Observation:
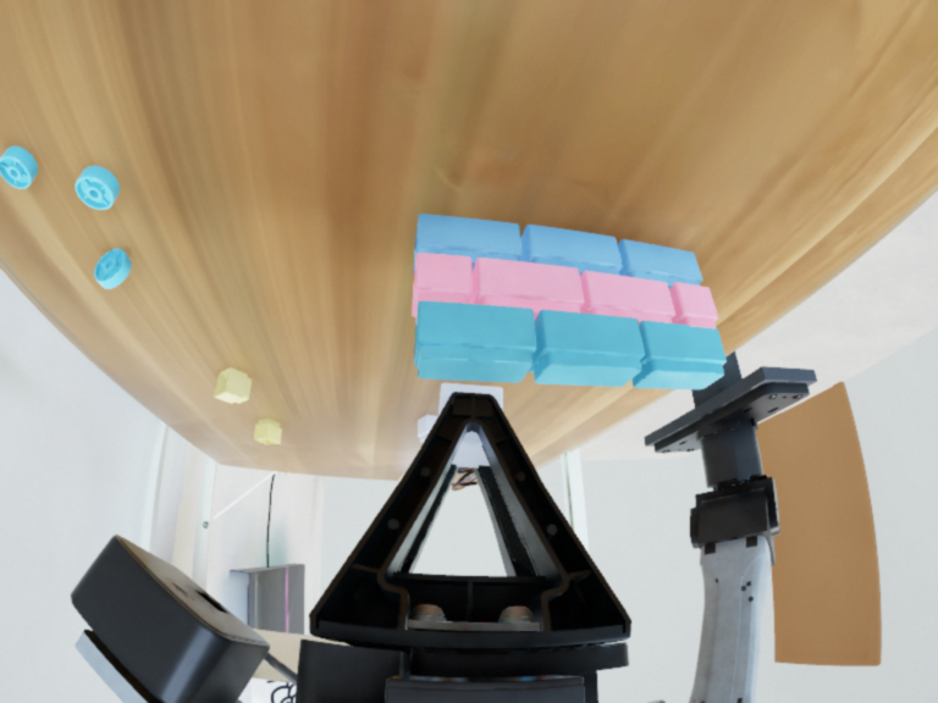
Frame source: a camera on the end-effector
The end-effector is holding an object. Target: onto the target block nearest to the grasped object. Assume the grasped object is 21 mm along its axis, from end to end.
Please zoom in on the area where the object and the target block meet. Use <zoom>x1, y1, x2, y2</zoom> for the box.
<zoom>350, 310, 550, 510</zoom>
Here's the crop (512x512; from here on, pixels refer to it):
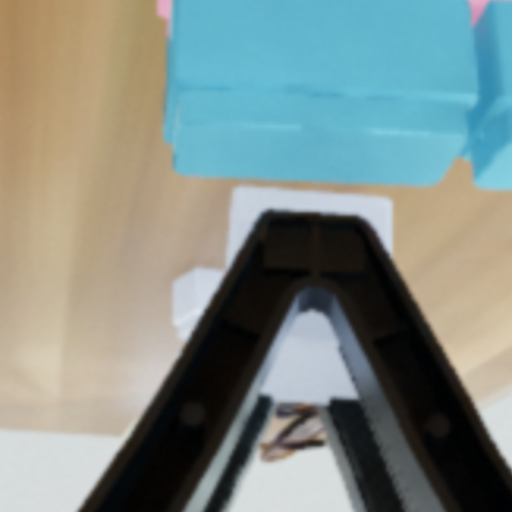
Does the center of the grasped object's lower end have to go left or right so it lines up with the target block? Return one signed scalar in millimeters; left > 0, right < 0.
-2
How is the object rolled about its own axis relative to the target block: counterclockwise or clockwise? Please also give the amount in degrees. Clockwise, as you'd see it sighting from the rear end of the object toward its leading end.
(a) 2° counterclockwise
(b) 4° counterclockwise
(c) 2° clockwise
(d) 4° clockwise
b
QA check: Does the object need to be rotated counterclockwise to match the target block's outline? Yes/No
No
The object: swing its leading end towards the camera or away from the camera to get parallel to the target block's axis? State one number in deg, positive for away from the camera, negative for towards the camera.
-14
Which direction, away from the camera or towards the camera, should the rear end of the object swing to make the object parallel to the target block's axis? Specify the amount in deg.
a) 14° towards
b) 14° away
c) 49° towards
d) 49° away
b
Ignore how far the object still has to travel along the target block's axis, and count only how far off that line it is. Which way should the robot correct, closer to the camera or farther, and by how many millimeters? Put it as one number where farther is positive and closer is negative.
-4 mm
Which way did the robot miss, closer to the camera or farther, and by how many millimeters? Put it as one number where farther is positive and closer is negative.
+4 mm
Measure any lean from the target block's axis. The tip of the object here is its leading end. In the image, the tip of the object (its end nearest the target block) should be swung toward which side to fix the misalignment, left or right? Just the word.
left
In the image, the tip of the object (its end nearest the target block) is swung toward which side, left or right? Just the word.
right
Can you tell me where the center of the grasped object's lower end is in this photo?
(306, 234)
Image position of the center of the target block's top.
(317, 157)
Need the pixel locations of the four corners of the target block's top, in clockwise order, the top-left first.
(177, 121), (473, 136), (437, 187), (170, 176)
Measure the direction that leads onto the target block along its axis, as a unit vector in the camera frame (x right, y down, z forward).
[-0.02, -0.90, 0.44]
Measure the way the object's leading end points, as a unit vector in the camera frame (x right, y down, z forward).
[0.03, -0.76, 0.64]
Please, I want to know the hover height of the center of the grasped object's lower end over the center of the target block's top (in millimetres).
9 mm
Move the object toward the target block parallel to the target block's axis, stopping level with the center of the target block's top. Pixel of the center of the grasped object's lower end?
(304, 169)
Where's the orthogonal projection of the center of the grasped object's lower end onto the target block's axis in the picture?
(318, 223)
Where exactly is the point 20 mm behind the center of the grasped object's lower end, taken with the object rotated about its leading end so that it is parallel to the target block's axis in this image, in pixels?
(308, 381)
